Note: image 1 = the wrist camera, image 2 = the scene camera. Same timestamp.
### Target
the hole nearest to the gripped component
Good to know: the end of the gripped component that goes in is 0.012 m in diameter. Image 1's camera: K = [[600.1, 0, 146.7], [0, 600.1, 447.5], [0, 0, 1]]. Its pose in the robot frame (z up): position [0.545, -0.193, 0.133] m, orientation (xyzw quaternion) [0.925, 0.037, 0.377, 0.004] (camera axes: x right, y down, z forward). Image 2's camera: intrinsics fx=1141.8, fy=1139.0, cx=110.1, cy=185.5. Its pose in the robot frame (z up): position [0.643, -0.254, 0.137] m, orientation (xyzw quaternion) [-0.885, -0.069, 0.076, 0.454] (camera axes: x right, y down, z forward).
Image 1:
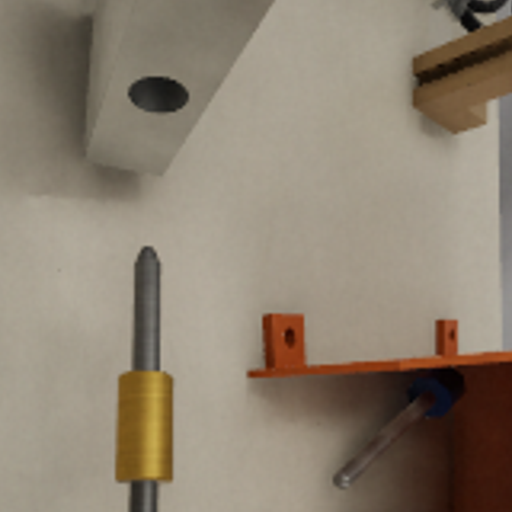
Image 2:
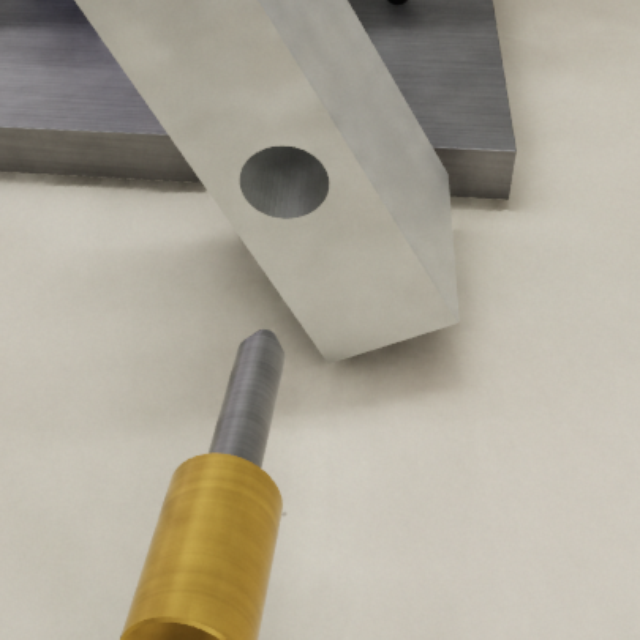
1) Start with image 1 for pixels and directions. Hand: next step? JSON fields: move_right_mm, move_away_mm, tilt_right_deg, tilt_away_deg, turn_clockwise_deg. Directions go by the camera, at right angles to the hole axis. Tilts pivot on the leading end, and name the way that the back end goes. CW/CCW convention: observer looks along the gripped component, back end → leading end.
{"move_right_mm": -0.1, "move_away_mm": 0.0, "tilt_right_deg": -3, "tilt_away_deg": 8, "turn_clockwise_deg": 0}
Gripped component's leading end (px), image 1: (147, 248)
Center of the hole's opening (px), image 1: (158, 95)
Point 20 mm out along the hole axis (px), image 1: (152, 185)
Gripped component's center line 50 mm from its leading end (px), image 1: (144, 474)
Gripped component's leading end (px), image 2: (265, 337)
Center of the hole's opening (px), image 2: (284, 183)
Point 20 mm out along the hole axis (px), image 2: (273, 267)
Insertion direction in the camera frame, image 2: [0.19, -0.58, 0.79]
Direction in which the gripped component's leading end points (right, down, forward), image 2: [0.26, -0.45, 0.85]
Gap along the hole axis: 0.0341 m
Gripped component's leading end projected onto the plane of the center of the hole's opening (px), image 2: (284, 182)
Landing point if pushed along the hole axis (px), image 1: (158, 95)
